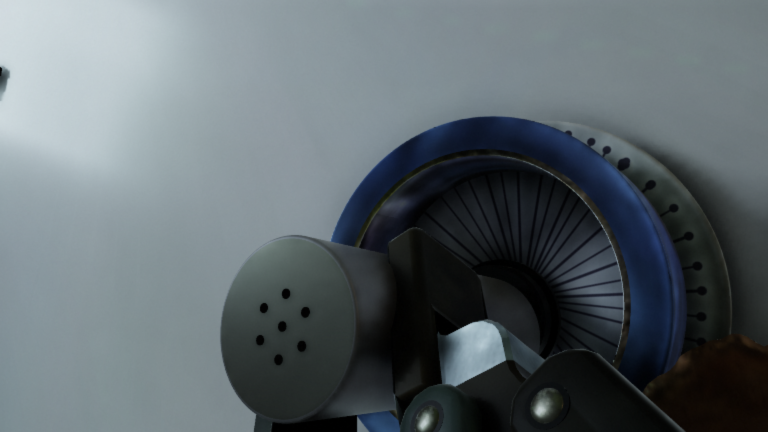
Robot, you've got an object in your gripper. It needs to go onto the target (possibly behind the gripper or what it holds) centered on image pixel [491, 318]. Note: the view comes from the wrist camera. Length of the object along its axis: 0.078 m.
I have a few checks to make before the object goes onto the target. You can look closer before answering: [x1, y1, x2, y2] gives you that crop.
[200, 52, 580, 432]
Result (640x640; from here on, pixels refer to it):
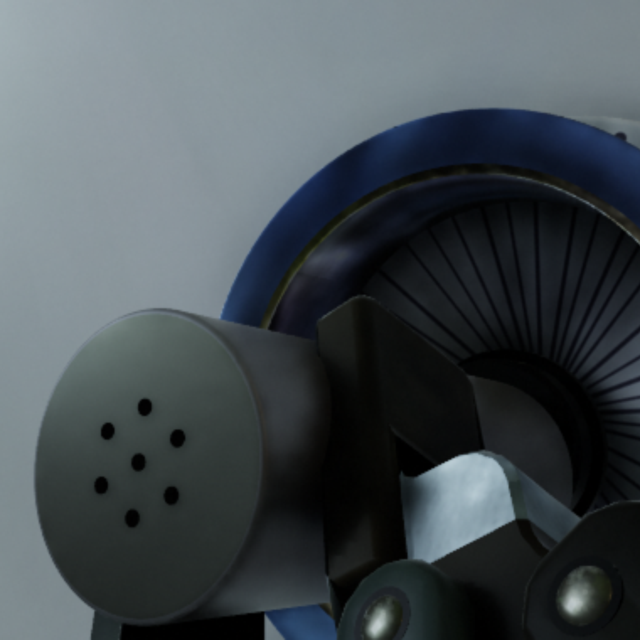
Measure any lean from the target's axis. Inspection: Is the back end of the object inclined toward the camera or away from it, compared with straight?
The back end is inclined 3° away from the camera.
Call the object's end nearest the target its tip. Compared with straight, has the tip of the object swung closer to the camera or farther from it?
closer
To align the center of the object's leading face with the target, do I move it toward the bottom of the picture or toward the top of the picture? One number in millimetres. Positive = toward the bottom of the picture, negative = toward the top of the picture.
-4
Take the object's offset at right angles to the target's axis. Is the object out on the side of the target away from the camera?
Yes
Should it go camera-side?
Yes.
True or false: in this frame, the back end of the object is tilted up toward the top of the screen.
True
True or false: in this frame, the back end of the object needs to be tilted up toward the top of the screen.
False
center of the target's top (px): (490, 449)
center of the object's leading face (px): (477, 478)
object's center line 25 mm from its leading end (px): (400, 474)
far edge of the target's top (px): (407, 456)
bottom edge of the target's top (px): (500, 544)
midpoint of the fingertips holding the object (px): (292, 411)
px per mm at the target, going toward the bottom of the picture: 6.3
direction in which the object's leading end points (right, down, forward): [0.56, 0.17, 0.81]
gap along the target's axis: 4 mm
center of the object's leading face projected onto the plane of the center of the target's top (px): (486, 477)
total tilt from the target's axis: 4°
